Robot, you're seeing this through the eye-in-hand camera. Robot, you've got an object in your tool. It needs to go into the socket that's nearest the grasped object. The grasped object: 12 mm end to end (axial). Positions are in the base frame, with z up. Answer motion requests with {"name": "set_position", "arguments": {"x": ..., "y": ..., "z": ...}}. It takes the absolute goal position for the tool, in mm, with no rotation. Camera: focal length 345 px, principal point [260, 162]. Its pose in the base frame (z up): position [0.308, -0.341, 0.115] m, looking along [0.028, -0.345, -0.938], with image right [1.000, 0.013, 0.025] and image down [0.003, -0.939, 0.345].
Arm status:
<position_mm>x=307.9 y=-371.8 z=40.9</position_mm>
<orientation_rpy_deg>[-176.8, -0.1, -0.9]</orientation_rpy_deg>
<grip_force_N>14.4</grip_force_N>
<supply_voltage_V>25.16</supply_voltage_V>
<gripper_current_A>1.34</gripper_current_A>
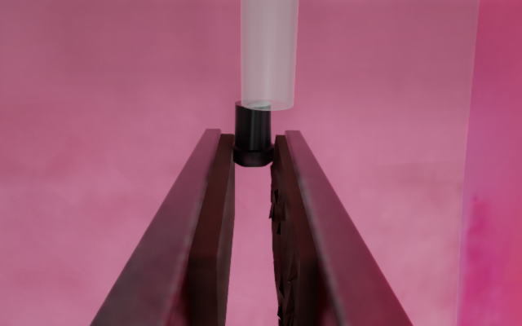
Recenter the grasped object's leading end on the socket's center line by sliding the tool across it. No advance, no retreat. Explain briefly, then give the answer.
Now at x=307.9 y=-371.8 z=40.9
Move by x=2.6 y=-0.1 z=2.8
x: 307.9 + 2.6 = 310.5
y: -371.8 - 0.1 = -371.9
z: 40.9 + 2.8 = 43.7
Answer: {"name": "set_position", "arguments": {"x": 310.5, "y": -371.9, "z": 43.7}}
